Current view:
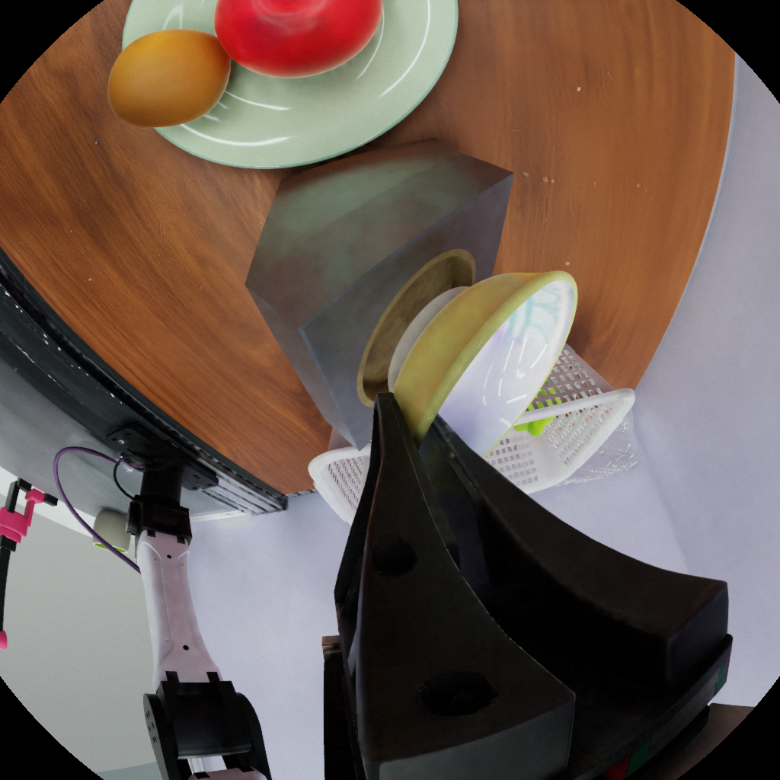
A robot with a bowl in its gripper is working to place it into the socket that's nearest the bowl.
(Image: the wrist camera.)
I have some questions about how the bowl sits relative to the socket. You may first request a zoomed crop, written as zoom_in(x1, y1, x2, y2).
zoom_in(310, 190, 590, 470)
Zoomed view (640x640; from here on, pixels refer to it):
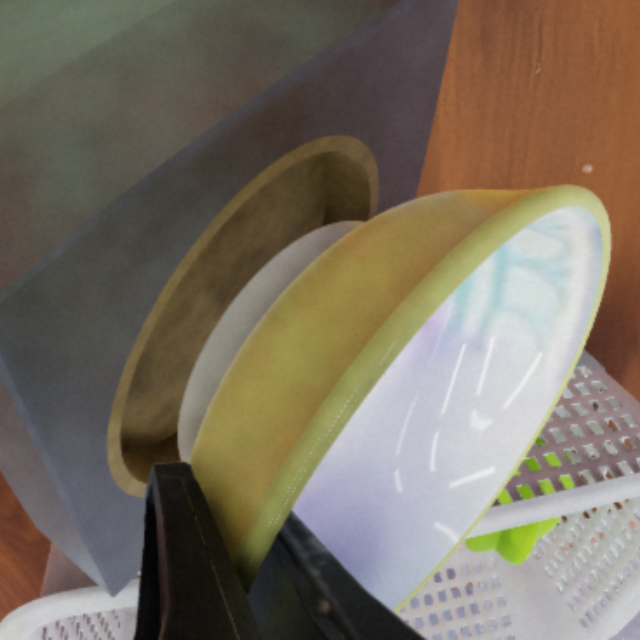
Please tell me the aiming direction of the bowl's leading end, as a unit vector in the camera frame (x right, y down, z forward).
[-0.64, -0.57, 0.51]
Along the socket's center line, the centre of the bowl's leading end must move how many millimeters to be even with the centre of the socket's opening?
13 mm
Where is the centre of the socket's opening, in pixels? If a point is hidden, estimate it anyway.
(259, 327)
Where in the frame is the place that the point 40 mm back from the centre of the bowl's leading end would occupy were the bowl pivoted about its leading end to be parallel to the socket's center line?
(447, 469)
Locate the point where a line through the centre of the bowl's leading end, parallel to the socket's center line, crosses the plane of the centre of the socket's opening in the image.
(250, 330)
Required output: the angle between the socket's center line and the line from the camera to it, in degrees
68.9 degrees
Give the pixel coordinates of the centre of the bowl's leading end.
(296, 362)
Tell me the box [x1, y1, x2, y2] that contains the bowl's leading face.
[175, 218, 395, 488]
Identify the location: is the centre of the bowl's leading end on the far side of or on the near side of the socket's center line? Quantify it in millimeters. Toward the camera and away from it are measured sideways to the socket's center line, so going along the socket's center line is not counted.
Near side, 4 mm
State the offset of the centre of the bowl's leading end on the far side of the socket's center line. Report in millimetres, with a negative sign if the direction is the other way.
-4
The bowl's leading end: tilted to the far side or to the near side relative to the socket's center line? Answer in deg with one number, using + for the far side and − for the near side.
+10.9
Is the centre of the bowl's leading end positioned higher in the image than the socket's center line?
No
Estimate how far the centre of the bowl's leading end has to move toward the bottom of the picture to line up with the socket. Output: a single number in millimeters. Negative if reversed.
-2
